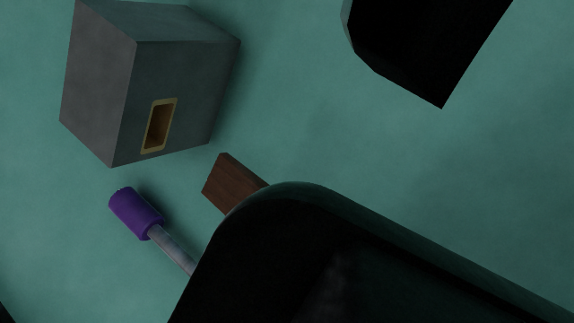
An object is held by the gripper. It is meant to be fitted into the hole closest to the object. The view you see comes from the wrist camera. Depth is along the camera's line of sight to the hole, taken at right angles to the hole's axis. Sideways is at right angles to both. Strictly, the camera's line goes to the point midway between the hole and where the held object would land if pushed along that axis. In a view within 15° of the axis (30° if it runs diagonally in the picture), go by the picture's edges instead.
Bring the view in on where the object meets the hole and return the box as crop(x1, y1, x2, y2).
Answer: crop(100, 40, 290, 230)
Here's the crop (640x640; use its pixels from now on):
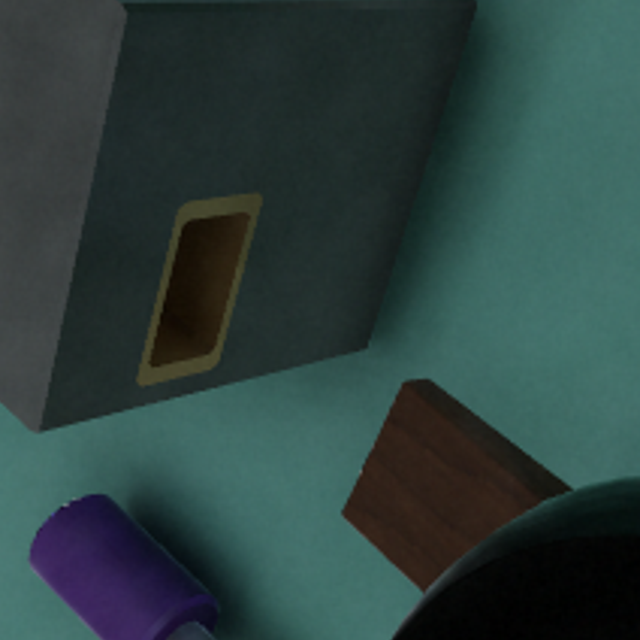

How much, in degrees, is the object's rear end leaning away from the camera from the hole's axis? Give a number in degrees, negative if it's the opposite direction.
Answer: 1

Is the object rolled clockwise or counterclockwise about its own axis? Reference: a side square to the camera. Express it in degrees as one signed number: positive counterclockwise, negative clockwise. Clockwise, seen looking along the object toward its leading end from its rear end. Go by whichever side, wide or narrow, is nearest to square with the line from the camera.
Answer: 30

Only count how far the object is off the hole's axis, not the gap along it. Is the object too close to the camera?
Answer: Yes.

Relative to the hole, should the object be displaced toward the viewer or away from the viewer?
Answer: Away from the viewer

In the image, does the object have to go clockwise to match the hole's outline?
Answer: No.

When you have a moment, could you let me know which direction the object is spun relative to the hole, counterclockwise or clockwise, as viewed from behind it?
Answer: Clockwise

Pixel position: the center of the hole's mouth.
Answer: (199, 290)

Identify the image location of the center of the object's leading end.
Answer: (381, 445)

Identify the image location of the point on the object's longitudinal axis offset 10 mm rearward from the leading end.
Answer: (464, 515)

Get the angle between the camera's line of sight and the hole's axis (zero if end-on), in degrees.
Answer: 52

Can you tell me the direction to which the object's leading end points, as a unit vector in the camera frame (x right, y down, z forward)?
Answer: [-0.74, -0.56, 0.38]

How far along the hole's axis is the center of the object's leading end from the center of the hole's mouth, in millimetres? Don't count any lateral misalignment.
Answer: 27.3 mm

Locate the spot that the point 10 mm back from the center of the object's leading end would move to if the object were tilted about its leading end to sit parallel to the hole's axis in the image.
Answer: (464, 514)

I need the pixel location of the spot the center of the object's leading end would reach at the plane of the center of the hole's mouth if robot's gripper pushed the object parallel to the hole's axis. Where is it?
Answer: (178, 277)
